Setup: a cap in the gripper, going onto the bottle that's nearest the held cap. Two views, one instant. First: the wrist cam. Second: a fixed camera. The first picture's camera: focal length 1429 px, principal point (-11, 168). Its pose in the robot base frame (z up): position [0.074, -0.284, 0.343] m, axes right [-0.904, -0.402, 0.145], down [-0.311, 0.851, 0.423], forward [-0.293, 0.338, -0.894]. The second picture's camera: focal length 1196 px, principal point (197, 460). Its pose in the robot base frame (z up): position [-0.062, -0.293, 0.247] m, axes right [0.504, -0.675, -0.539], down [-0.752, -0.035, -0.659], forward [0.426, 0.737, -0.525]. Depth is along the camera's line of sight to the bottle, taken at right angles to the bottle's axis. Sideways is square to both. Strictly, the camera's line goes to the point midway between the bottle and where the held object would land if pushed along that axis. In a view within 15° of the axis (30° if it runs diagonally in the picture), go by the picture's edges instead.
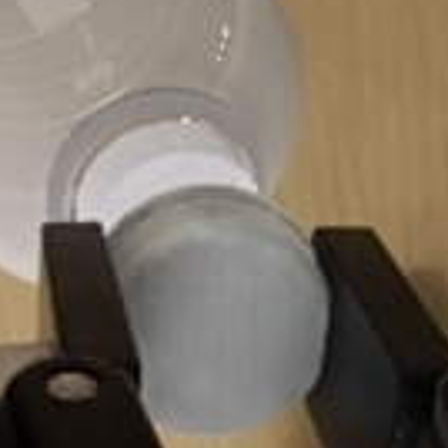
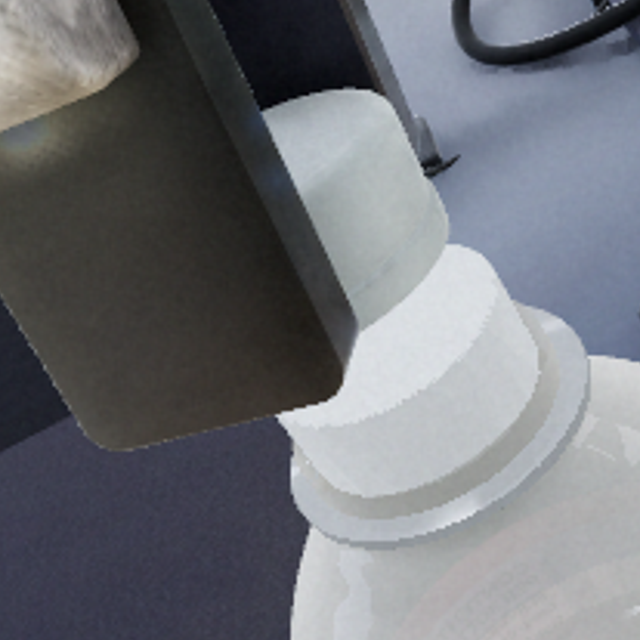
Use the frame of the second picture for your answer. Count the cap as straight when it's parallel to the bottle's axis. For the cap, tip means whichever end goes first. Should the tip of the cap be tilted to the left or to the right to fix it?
The tip should be tilted to the right.
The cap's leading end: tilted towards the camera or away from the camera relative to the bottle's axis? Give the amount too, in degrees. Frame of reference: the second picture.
5 degrees towards
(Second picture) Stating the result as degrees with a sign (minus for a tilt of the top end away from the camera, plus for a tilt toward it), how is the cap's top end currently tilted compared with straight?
-5°
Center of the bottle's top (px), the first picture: (179, 234)
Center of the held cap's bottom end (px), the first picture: (201, 292)
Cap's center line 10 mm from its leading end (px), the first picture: (215, 331)
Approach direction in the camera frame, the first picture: [-0.14, -0.42, 0.89]
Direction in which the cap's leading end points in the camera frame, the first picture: [-0.02, -0.37, 0.93]
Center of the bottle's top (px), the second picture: (374, 330)
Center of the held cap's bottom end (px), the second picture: (290, 290)
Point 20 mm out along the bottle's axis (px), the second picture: (255, 146)
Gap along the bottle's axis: 7.5 mm
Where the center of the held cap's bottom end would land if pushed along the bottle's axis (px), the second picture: (333, 353)
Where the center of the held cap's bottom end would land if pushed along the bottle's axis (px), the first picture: (185, 262)
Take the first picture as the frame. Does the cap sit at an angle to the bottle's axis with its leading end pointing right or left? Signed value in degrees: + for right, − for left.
5
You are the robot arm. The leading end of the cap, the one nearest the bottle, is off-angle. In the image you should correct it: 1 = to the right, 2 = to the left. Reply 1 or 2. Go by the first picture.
2
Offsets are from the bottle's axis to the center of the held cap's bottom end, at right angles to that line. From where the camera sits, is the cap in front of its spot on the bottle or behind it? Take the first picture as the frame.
behind
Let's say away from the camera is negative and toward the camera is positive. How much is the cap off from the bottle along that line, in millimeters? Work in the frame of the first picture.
-3.9 mm
